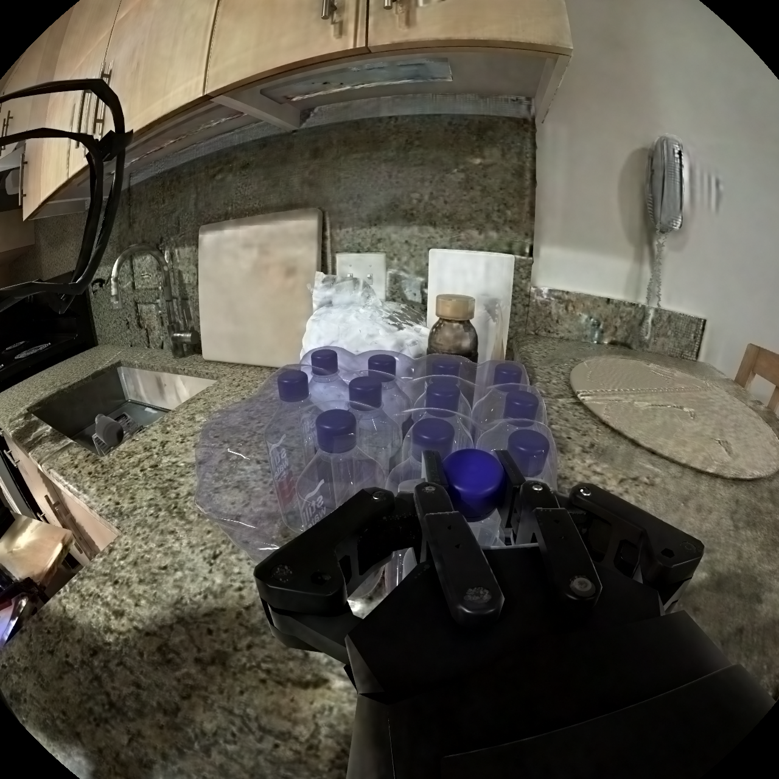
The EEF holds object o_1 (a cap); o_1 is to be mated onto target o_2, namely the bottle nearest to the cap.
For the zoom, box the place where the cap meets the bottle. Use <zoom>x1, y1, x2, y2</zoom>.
<zoom>390, 440, 520, 570</zoom>
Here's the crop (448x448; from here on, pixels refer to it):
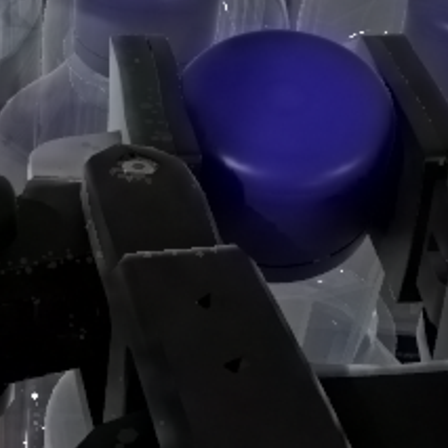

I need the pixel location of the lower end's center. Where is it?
(268,198)

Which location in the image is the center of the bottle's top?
(309,239)

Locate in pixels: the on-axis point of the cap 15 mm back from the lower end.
(281,125)

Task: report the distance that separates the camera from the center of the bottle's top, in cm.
16.7 cm

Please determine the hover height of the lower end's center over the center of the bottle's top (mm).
4.6

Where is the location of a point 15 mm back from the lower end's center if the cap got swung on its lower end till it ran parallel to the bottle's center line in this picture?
(284,113)

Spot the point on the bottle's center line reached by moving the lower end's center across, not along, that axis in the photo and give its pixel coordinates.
(314,214)

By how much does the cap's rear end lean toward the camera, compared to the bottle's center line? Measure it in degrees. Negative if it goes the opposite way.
9

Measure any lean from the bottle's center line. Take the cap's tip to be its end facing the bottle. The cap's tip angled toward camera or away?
away

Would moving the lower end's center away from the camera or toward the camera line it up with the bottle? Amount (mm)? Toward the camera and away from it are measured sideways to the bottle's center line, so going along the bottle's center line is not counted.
1.6 mm toward

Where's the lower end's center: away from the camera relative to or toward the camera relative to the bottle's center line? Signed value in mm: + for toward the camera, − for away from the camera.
-1.6

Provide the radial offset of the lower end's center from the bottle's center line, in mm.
6.9
